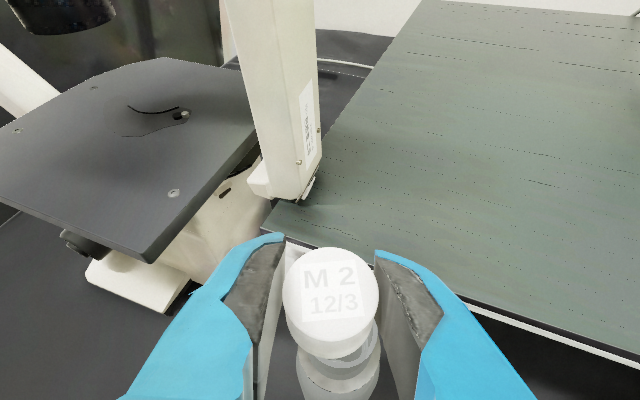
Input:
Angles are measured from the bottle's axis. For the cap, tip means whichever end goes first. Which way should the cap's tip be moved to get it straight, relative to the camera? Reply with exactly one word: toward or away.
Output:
toward

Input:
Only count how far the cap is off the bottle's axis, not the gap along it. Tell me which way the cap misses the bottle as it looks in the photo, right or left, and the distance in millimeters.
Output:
Left, 5.6 millimeters

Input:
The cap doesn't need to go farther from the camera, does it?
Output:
No, it doesn't.

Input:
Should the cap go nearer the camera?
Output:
Yes

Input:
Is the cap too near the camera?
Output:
No
